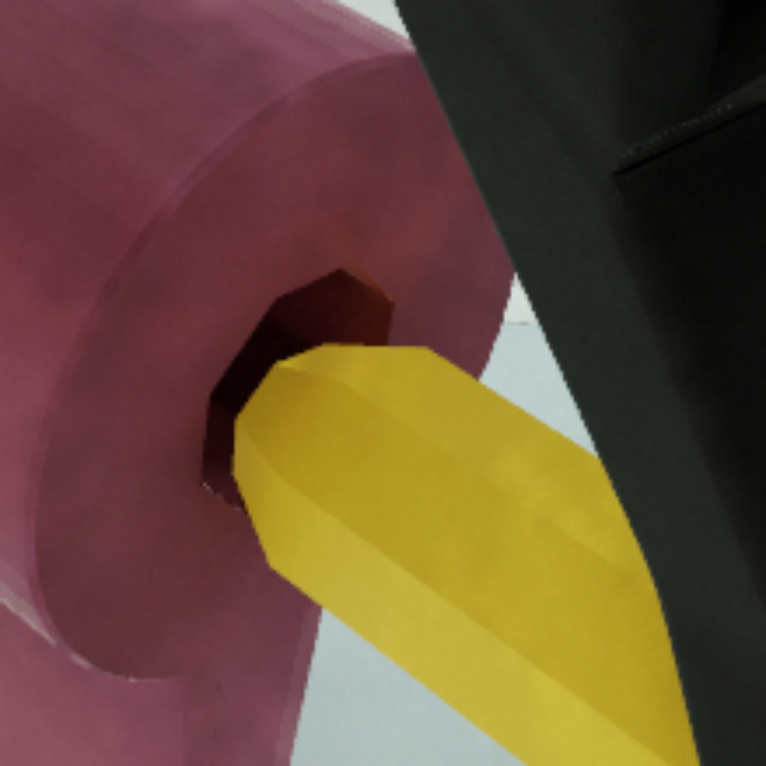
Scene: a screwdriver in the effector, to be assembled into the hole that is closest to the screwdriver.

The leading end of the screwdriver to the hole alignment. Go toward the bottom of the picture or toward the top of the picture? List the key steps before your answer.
Leading end at (294, 420), hole at (299, 391)
Gap along the axis ≈ 1.0 mm
Pushed straight in, it lands at (284, 413)
Its miss has a component of 26.6 px toward the bottom of the picture
Scale that way ≈ 13.98 px/mm
Offset = 26.6 / 13.98 = 1.9 mm
Answer: up
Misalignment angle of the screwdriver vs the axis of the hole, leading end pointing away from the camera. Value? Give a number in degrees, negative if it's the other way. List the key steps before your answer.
Leading end at (294, 420)
30 mm back along its center line: (604, 639)
If it were straight, that would be at (625, 646)
The difference has a component of 18.3 px nearer to the camera
At about 5.26 px/mm, that's 18.3 / 5.26 = 3.5 mm
Its tail end leans asin(3.5 / 30) = 7° that way, so its leading end points further from the camera
Answer: 7
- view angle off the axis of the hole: 59 deg
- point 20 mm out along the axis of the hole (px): (512, 534)
